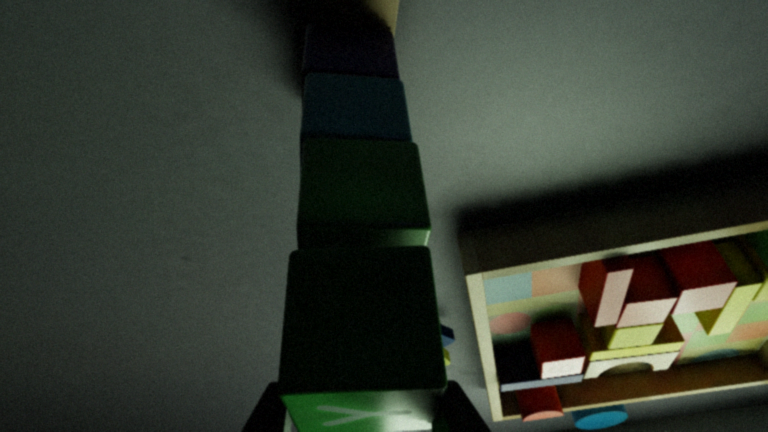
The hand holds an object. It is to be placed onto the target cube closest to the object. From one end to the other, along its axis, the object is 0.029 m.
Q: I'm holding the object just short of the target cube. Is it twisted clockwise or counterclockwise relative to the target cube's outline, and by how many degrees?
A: Counterclockwise, 5 degrees.
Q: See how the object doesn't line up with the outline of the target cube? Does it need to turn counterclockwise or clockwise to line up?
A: clockwise
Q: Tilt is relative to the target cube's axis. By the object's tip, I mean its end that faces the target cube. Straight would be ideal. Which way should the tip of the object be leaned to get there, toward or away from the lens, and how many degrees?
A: Away from the lens, 4°
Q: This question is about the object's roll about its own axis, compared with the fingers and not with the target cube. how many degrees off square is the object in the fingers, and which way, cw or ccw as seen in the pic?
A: 5° ccw
